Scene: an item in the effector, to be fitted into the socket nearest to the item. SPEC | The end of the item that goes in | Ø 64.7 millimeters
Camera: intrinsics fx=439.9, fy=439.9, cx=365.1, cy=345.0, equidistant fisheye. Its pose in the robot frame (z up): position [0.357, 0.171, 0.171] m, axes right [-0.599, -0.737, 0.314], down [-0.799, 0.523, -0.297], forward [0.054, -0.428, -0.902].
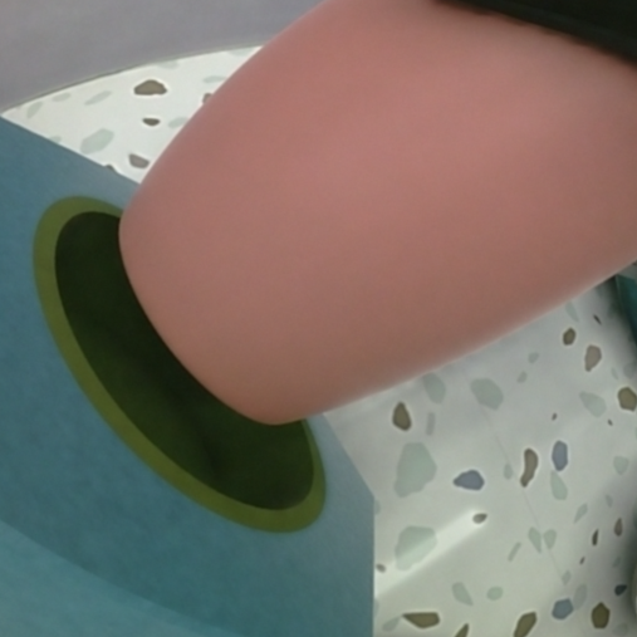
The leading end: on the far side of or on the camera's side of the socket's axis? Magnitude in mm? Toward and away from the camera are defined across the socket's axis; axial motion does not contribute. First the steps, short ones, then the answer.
Leading end at (210, 311), socket at (200, 347)
Gap along the axis ≈ 3.4 mm
Pushed straight in, it lands at (198, 322)
Its miss has a component of 14.0 px away from the camera
Scale that way ≈ 1.81 px/mm
Offset = 14.0 / 1.81 = 7.7 mm
Answer: far side, 7.7 mm
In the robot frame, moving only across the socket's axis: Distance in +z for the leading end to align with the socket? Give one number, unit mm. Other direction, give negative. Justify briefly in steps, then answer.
Move down in the image ≈ 3.9 mm, along [-0.95, -0.15, -0.27]
Move away from the camera ≈ -7.8 mm, along [0.31, -0.47, -0.83]
z: 3.9 × -0.27 + -7.8 × -0.83 = 5.4 mm
Answer: +5.4
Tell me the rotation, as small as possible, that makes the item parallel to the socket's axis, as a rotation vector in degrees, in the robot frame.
[1, 2, 3]
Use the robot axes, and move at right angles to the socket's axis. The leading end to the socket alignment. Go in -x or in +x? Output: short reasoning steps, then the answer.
Move down in the image ≈ 3.9 mm, along [-0.95, -0.15, -0.27]
Move away from the camera ≈ -7.8 mm, along [0.31, -0.47, -0.83]
x: 3.9 × -0.95 + -7.8 × 0.31 = -6.1 mm
Answer: -x
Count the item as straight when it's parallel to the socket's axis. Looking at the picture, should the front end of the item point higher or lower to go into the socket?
lower
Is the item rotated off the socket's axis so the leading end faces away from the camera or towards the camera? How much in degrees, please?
away, 2°
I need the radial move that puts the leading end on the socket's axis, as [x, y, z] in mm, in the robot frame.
[-6.2, 3.0, 5.4]
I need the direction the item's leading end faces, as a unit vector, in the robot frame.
[0.06, 0.86, -0.51]
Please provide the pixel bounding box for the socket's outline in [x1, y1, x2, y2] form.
[54, 211, 313, 510]
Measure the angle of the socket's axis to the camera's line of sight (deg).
69°
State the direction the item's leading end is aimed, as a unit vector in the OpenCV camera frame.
[-0.83, 0.55, 0.09]
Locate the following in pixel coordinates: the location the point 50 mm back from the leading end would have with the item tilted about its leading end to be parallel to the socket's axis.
(415, 153)
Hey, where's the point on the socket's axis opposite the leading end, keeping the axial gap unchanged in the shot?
(214, 336)
